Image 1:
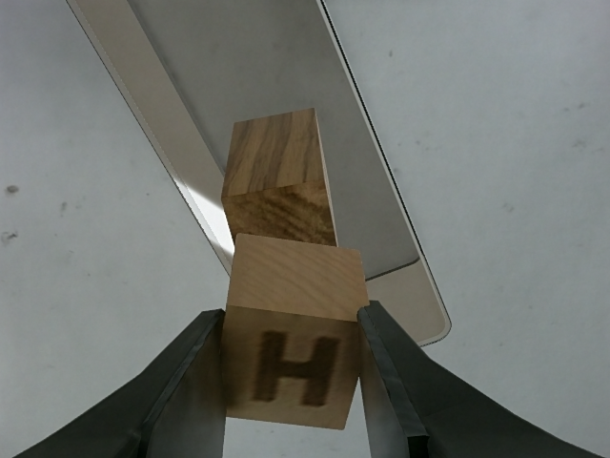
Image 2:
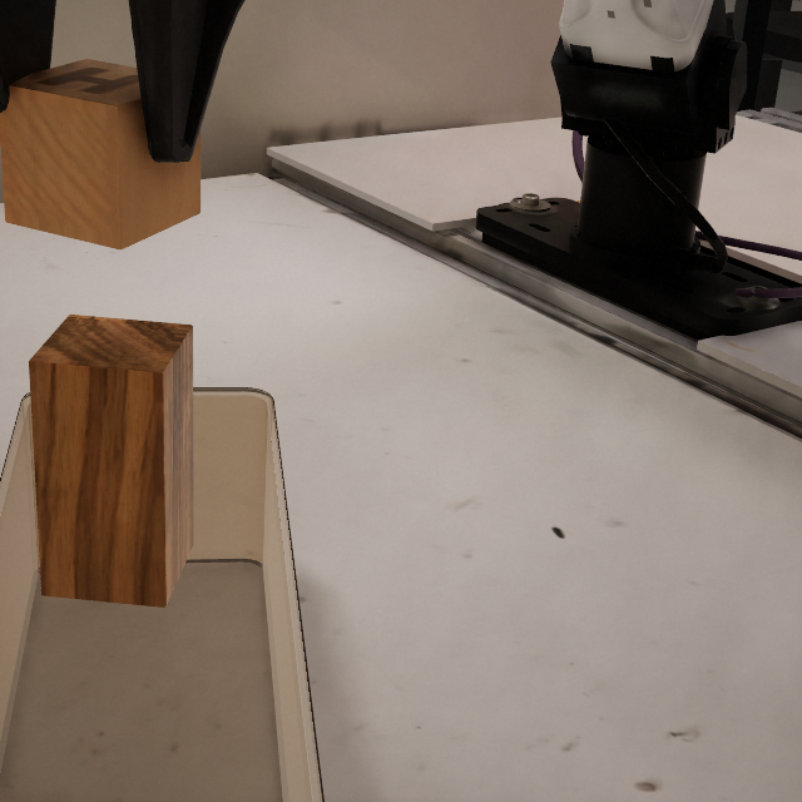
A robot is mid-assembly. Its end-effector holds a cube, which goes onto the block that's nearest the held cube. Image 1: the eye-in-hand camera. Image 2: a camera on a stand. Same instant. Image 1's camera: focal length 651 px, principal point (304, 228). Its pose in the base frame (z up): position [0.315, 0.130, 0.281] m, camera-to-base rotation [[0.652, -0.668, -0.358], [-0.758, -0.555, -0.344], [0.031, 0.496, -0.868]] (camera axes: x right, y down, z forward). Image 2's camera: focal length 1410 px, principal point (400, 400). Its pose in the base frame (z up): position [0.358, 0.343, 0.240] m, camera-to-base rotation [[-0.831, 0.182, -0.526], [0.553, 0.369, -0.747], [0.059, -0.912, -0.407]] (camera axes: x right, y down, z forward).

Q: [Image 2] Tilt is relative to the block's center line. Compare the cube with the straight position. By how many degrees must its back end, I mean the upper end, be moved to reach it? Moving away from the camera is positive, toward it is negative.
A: +2°
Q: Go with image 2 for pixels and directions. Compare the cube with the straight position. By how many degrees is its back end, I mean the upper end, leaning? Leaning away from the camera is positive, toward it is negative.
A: -2°
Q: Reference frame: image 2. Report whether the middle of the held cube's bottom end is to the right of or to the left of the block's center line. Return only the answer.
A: left
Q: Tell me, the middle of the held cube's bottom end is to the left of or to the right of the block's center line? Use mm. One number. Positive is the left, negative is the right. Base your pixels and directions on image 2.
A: 1.1
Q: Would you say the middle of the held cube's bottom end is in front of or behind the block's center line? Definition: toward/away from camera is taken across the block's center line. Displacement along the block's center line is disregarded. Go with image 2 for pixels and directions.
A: behind
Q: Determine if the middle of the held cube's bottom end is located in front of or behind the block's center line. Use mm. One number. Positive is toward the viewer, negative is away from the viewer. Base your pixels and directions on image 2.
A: -1.1
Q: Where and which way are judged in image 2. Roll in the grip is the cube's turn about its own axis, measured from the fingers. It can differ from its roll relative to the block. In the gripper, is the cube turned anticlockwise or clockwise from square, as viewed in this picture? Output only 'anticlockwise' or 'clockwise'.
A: clockwise
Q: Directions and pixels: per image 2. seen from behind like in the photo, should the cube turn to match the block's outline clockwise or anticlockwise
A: anticlockwise
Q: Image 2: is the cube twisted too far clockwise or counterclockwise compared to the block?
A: clockwise
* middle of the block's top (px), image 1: (282, 233)
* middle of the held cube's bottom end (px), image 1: (289, 292)
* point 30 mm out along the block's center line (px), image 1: (282, 295)
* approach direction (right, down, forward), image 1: [-0.03, -0.50, 0.87]
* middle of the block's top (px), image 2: (113, 341)
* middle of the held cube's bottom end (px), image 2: (105, 218)
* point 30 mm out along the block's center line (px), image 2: (110, 210)
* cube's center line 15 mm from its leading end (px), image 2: (103, 149)
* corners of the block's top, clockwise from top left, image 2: (68, 312), (194, 323), (163, 372), (26, 360)
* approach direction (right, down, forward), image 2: [-0.06, 0.91, 0.41]
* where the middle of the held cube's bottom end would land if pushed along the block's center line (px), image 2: (108, 339)
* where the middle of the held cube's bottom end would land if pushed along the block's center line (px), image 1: (288, 235)
